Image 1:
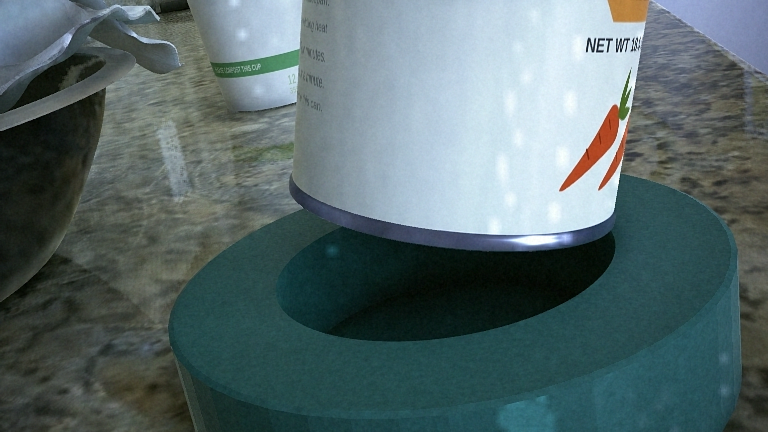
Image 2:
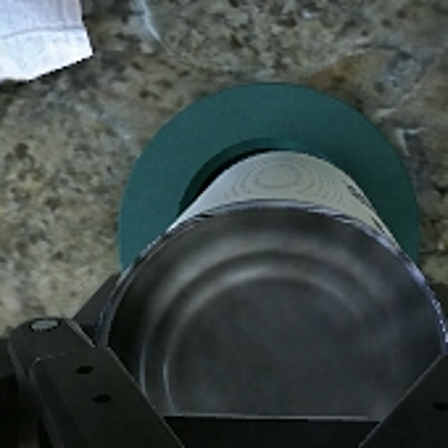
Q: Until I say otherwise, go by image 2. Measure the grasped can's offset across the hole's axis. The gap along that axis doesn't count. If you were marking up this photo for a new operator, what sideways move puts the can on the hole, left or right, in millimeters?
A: Left, 6.3 mm

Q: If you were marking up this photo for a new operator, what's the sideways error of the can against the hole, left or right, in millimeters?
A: Right, 6.3 mm

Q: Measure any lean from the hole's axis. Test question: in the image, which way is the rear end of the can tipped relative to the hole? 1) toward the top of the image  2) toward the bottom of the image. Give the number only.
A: 2

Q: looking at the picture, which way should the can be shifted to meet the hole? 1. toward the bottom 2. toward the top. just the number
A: 2
